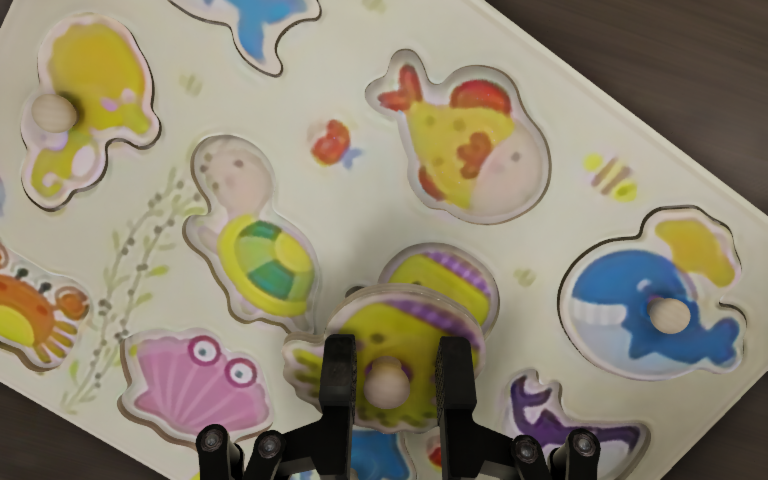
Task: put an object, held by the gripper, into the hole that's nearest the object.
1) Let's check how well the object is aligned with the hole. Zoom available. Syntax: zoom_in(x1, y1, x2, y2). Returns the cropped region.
zoom_in(210, 100, 590, 480)
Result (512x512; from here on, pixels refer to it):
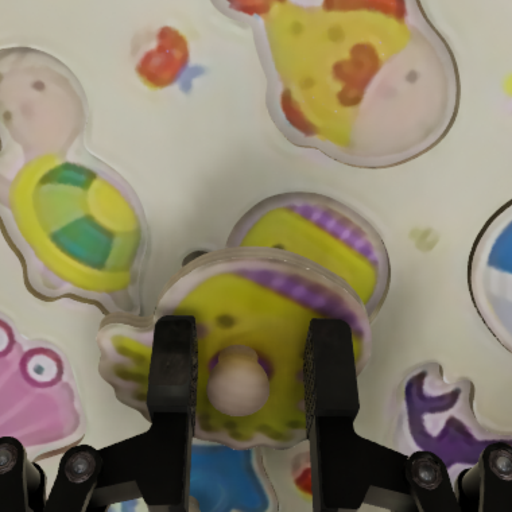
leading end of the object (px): (237,356)
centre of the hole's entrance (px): (288,297)
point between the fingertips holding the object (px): (251,346)
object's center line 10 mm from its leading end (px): (236,392)
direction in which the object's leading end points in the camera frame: [0.01, -0.52, 0.85]
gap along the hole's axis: 40 mm
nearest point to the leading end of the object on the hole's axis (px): (300,368)
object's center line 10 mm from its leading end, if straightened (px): (236,380)
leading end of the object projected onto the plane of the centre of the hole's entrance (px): (238,287)
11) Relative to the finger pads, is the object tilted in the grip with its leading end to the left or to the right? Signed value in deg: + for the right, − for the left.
0
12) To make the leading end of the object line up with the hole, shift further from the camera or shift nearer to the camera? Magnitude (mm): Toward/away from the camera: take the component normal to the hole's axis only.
further, 4 mm
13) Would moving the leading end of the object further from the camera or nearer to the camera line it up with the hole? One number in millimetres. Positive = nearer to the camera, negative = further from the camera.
-4
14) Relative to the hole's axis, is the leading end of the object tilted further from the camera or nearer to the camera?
nearer
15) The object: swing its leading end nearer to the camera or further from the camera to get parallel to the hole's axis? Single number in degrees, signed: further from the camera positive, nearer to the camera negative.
18
